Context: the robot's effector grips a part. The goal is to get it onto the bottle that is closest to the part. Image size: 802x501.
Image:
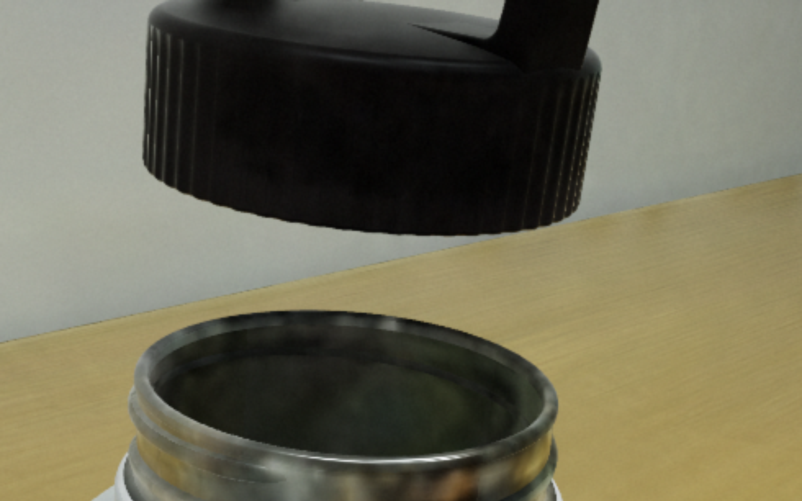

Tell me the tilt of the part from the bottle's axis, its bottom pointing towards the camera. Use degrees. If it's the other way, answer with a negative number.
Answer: -1

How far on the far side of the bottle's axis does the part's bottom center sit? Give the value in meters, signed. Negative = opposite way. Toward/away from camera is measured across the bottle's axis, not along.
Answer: 0.0342

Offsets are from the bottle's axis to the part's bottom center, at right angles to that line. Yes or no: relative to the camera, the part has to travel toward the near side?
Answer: Yes

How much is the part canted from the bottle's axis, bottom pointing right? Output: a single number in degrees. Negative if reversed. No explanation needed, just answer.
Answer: -1

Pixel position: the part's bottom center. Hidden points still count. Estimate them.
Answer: [362, 178]

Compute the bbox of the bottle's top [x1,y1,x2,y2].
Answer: [136, 308, 561, 460]

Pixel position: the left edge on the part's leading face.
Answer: [145, 156]

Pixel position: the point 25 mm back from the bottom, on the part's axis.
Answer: [378, 14]

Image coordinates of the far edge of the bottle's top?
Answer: [353, 309]

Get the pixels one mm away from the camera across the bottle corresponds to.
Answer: 2.5

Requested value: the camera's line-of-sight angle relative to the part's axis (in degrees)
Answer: 78 deg

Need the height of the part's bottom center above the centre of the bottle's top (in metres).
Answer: 0.0201 m

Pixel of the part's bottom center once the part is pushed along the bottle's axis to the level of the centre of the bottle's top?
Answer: [352, 301]

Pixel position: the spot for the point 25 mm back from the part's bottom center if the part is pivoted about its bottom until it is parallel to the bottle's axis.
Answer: [375, 13]

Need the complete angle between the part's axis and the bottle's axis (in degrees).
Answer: 1 deg
